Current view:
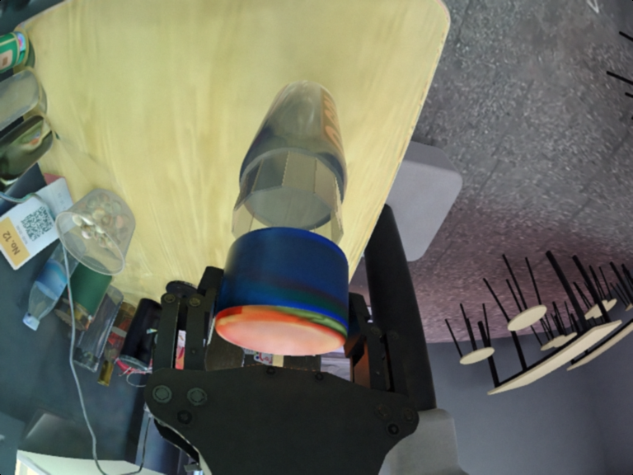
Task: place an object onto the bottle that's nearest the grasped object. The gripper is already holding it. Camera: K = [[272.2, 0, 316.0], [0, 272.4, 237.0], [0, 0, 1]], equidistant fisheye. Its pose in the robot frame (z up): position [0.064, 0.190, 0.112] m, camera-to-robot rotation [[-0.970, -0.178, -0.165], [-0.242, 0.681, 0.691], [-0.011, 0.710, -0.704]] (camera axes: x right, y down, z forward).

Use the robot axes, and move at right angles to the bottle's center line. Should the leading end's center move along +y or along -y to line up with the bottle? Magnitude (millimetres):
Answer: -y, 15.9 mm
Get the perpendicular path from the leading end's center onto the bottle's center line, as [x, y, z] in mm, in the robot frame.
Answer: [3.9, -15.9, 0.0]
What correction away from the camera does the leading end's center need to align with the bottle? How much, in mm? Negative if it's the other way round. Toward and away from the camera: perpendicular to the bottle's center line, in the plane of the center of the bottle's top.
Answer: -16.2
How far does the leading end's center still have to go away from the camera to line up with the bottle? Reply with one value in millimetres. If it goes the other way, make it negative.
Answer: -16.2
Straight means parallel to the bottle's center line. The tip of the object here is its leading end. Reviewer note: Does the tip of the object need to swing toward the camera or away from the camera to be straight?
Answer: The tip needs to swing 7° away from the camera.
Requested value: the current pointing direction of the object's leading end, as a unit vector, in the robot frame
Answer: [0.01, -0.13, -0.99]
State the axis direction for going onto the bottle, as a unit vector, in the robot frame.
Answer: [0.00, 0.00, -1.00]
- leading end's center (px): (287, 265)
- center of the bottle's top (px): (286, 233)
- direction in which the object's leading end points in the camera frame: [0.03, -0.79, 0.61]
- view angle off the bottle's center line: 45°
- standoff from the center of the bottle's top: 7.3 mm
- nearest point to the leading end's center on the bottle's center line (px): (284, 243)
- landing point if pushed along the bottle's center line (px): (288, 254)
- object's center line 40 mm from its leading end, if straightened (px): (280, 336)
